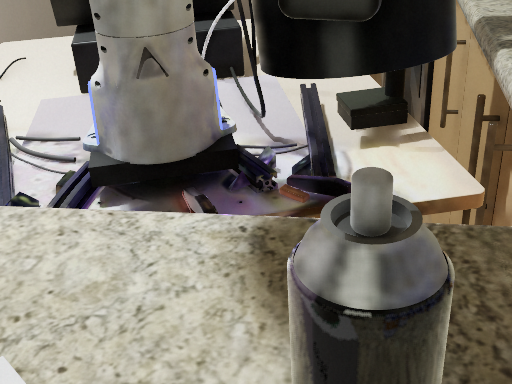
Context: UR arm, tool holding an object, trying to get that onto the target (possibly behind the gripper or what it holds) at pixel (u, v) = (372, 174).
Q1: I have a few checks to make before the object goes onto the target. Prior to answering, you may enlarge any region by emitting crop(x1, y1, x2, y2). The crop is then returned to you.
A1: crop(210, 0, 490, 280)
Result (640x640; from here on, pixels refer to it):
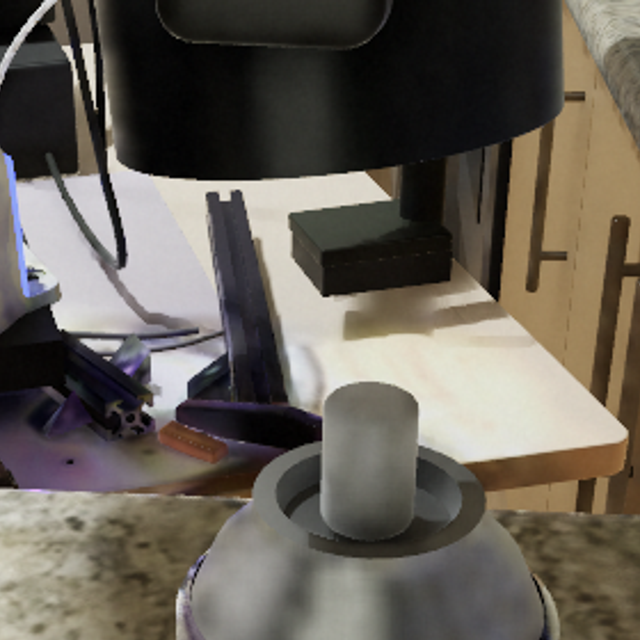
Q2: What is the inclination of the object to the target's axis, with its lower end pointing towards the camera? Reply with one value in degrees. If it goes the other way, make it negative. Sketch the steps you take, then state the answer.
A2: If it were straight, the object would be seen about 73° from end-on
It's seen about 79° from end-on
Its upper end leans 79 - 73 = 6° further from the camera, so its lower end points nearer to the camera
Final answer: 6
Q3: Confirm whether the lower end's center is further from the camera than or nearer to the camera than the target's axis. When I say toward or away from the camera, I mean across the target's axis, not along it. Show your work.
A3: Lower end at [333, 127], target at [371, 398]
Gap along the axis ≈ 33.6 mm
Pushed straight on, it lands at [327, 383]
Its miss has a component of 14.8 px further from the camera
Scale that way ≈ 3.64 px/mm
Offset = 14.8 / 3.64 = 4.1 mm
Final answer: Further
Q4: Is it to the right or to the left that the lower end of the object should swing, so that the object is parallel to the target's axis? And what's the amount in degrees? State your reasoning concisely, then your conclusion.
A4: Lower end at [333, 127]
10 mm back along its center line: [326, 39]
If it were straight, that would be at [335, 41]
The difference has a component of 8.7 px to the left
At about 8.9 px/mm, that's 8.7 / 8.9 = 1.0 mm
Its upper end leans asin(1.0 / 10) = 6° that way, so its lower end points to the right
Final answer: Left, 6 degrees
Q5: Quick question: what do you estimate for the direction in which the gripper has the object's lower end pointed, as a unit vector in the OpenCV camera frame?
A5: [0.14, 0.92, 0.38]
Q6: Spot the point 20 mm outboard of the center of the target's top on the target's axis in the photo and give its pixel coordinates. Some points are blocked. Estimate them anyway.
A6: [377, 249]
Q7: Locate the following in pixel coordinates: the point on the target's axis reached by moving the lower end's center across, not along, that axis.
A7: [381, 137]
